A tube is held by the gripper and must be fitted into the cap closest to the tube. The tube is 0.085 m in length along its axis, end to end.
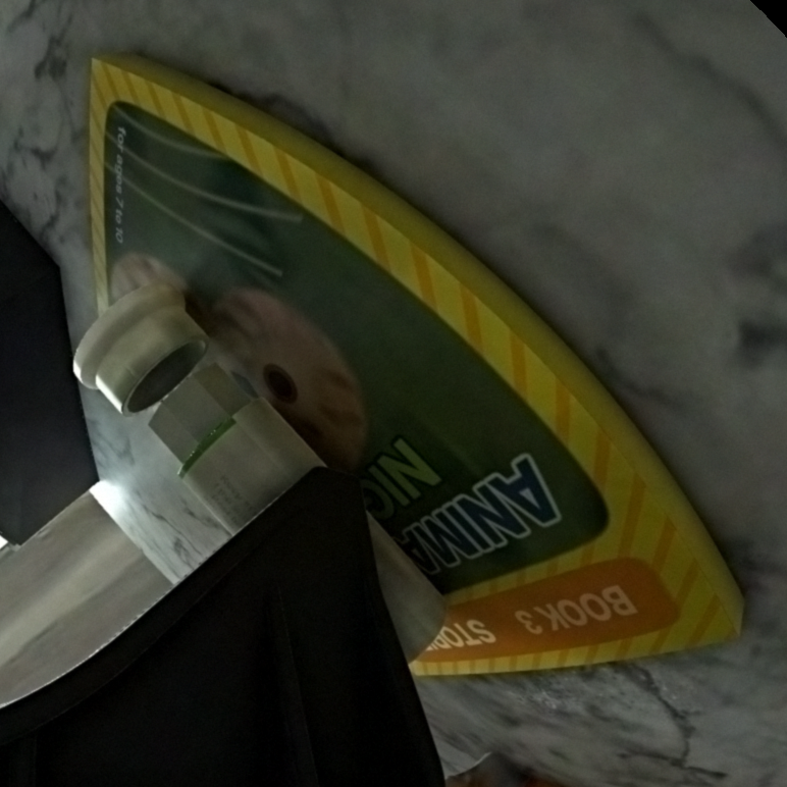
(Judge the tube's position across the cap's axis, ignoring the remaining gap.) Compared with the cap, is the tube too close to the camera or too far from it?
Too far

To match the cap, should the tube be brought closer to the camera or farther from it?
Closer

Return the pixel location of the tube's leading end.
[184, 396]

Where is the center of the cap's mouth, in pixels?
[166, 377]

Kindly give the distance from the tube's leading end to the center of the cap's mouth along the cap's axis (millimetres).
6.4 mm

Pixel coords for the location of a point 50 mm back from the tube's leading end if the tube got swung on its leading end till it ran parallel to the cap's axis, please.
[319, 542]

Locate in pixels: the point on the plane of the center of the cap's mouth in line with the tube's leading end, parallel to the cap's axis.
[168, 378]
